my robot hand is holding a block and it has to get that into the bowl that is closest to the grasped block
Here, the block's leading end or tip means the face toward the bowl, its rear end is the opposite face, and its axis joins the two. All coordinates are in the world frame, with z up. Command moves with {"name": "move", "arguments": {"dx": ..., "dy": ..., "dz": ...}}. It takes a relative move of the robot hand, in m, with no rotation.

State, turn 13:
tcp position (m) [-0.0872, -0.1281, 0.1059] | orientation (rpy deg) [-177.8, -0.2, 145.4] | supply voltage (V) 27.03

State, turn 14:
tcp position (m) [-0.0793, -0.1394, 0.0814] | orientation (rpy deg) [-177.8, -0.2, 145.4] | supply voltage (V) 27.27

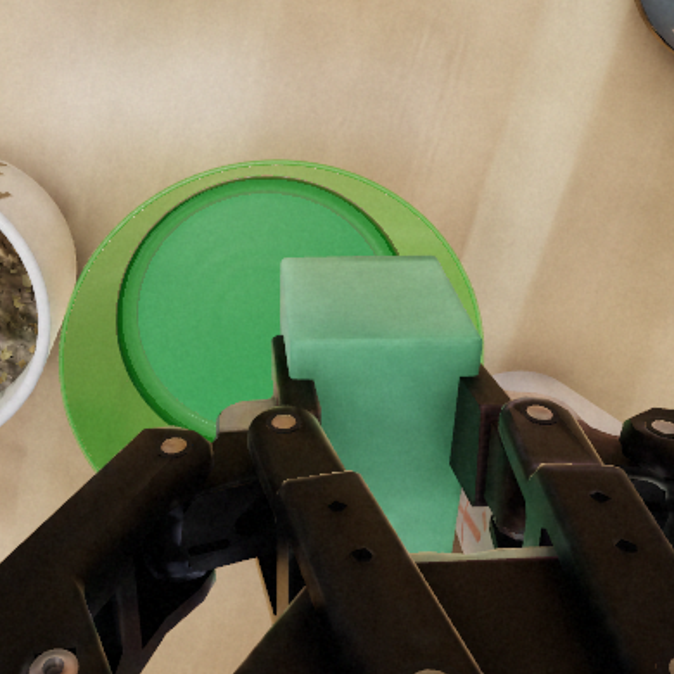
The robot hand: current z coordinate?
0.0814
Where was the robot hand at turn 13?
[-0.0872, -0.1281, 0.1059]
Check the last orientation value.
[-177.8, -0.2, 145.4]
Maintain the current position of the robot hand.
{"name": "move", "arguments": {"dx": 0.0000, "dy": 0.0000, "dz": 0.0000}}
